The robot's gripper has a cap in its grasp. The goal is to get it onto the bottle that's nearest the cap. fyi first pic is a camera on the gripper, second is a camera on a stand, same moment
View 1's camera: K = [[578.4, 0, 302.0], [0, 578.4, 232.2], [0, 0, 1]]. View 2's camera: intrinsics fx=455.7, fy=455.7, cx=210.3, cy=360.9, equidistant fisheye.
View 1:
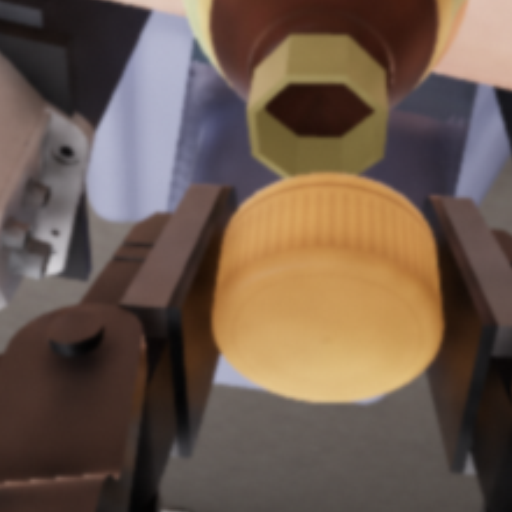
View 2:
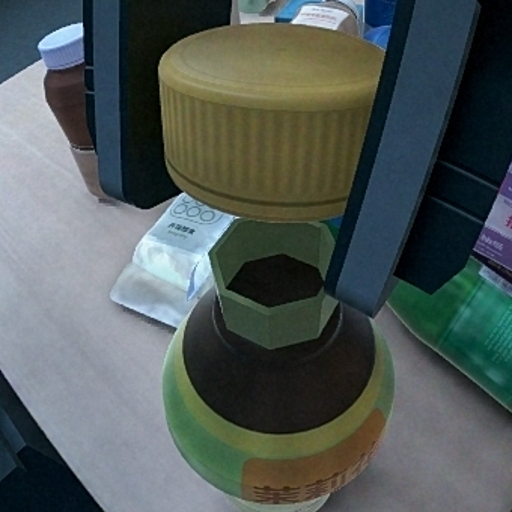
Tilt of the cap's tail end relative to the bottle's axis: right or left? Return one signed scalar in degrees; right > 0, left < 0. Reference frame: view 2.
4
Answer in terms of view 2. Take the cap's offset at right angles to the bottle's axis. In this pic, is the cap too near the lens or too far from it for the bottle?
Too near
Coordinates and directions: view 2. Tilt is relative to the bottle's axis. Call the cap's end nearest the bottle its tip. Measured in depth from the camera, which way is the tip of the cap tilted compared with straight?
Toward the camera
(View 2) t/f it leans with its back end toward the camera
false
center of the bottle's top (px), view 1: (316, 134)
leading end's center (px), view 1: (328, 255)
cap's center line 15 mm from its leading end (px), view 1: (325, 333)
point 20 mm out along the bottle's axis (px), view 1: (312, 215)
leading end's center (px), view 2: (279, 156)
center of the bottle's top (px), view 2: (275, 256)
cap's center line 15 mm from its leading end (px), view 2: (281, 59)
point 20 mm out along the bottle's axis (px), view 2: (271, 177)
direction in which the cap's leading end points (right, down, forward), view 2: [0.07, 0.54, 0.84]
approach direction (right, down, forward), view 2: [0.14, 0.44, 0.89]
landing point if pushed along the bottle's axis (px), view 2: (283, 268)
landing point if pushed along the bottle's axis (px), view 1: (331, 143)
